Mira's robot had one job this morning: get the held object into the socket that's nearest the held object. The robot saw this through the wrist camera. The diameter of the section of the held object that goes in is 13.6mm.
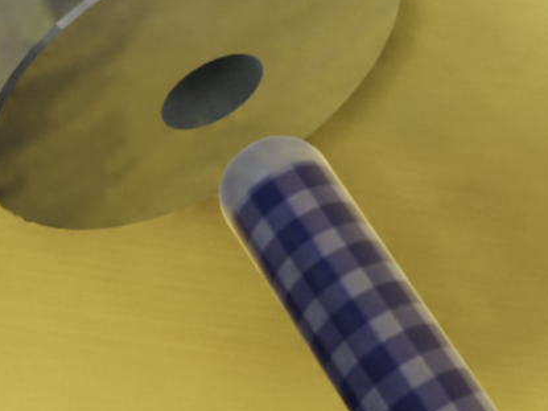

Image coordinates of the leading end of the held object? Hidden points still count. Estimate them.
(253, 155)

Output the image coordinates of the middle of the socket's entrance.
(213, 92)

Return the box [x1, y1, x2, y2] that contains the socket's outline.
[161, 53, 262, 129]

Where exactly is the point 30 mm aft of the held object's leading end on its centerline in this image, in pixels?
(380, 351)

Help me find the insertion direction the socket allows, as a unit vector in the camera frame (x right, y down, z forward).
[-0.55, -0.77, 0.33]

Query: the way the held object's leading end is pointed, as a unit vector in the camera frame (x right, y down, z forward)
[-0.53, -0.70, 0.48]

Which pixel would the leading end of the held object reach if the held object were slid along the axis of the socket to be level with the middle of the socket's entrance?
(205, 80)

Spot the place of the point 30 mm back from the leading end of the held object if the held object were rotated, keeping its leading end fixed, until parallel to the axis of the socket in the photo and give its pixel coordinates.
(387, 361)

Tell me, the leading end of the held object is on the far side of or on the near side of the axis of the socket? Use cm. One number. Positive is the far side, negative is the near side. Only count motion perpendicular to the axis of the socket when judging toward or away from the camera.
-0.36

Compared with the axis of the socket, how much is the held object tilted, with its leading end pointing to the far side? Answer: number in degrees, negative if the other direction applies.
9

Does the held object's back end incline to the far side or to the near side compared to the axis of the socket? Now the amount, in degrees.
near side, 9 deg
